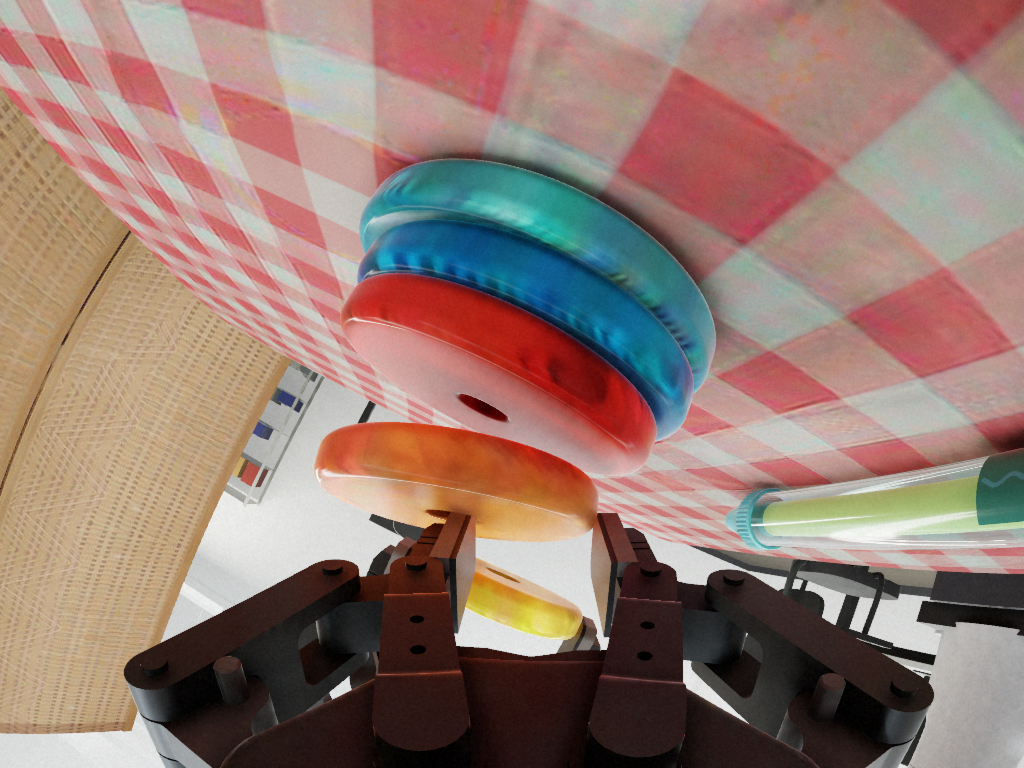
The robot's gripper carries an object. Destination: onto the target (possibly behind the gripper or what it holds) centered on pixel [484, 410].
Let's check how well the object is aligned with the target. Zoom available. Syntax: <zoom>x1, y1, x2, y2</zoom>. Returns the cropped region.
<zoom>220, 80, 830, 690</zoom>
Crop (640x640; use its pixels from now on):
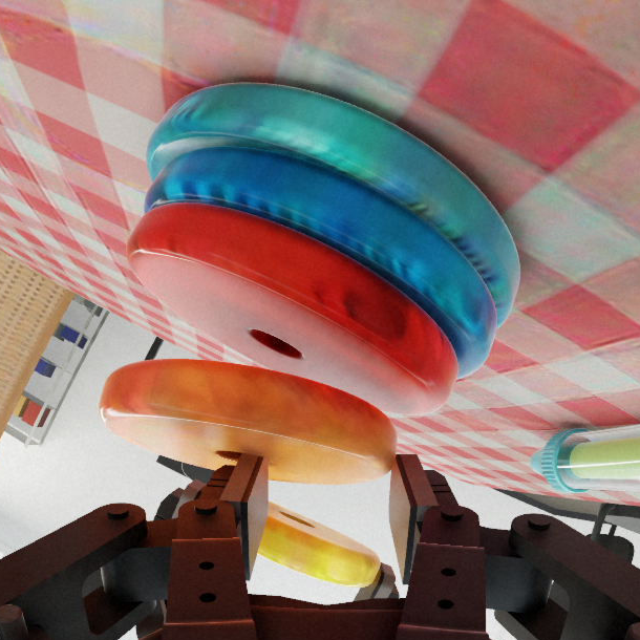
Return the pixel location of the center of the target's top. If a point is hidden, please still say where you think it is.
[277, 347]
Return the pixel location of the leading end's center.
[251, 410]
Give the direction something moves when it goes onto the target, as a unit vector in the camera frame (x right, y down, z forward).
[0.42, -0.87, 0.26]
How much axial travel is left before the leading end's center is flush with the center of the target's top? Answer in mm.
18.2 mm
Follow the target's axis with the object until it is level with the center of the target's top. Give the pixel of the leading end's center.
[277, 356]
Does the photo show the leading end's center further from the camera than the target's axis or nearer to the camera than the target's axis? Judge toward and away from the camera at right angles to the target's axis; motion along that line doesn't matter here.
further
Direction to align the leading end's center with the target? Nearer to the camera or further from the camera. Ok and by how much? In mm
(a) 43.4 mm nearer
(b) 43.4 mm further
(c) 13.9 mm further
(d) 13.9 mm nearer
d
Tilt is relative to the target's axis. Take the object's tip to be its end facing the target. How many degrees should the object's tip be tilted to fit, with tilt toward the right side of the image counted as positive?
15°
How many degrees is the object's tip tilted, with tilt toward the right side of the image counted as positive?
-15°
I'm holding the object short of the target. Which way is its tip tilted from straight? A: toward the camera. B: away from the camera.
B
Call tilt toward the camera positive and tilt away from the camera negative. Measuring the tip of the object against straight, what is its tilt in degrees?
-11°
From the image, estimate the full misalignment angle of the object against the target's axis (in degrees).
19°
